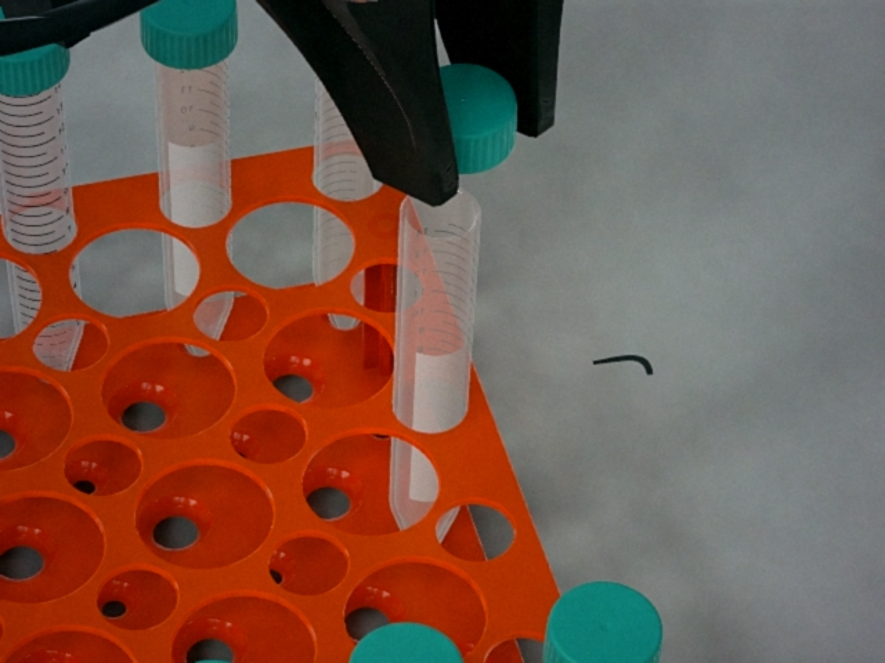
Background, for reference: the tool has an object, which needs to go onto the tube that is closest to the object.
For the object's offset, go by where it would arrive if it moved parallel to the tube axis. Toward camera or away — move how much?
0.9 mm toward the camera.
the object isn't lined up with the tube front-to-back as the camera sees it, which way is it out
back, away from the camera
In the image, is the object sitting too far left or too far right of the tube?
Right
